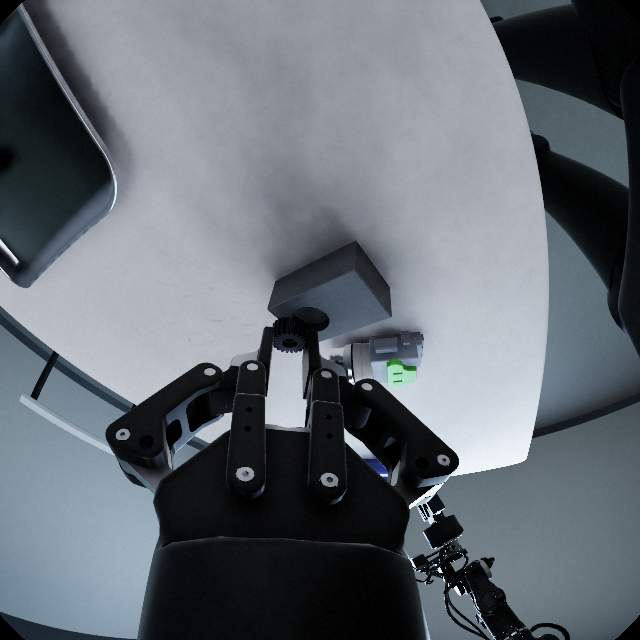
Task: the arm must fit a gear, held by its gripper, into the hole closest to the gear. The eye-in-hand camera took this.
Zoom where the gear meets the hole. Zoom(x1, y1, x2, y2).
zoom(250, 280, 380, 410)
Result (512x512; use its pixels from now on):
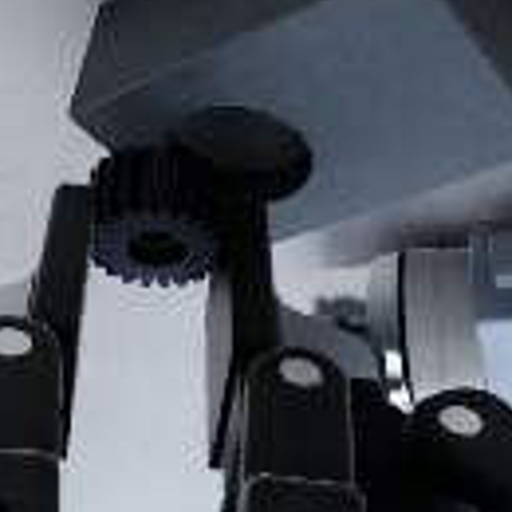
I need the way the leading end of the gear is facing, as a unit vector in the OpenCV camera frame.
[0.01, -0.78, 0.63]
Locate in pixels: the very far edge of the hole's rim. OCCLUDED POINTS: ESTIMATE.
(226, 203)
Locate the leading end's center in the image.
(160, 185)
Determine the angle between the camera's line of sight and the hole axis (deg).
51
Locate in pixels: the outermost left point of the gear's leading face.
(88, 177)
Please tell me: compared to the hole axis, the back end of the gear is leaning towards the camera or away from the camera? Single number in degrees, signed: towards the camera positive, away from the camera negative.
0
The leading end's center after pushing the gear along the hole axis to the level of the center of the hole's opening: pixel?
(165, 160)
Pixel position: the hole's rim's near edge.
(248, 108)
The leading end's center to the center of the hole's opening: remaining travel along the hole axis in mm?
5 mm
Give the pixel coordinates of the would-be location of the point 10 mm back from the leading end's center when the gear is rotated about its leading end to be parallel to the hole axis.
(148, 238)
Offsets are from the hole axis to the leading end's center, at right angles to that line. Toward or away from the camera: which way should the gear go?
Toward the camera
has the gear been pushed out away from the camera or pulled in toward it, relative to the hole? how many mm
pushed out away from the camera, 4 mm
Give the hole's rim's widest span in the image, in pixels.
153
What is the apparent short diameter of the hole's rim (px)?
97
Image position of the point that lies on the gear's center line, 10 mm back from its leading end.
(155, 239)
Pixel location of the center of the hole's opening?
(236, 158)
